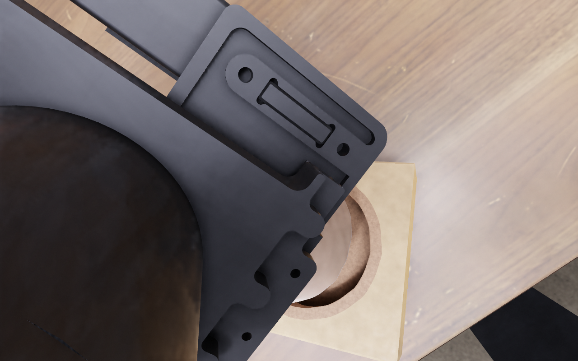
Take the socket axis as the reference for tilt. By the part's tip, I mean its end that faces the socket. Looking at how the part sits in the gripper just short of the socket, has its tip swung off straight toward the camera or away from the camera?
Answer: Its tip has swung 12° toward the camera.
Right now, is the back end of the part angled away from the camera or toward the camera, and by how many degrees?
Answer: Away from the camera, 12 degrees
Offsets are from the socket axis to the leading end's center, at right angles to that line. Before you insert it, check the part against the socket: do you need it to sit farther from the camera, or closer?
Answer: Closer
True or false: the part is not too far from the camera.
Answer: False
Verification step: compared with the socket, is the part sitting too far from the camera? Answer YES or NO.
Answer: YES
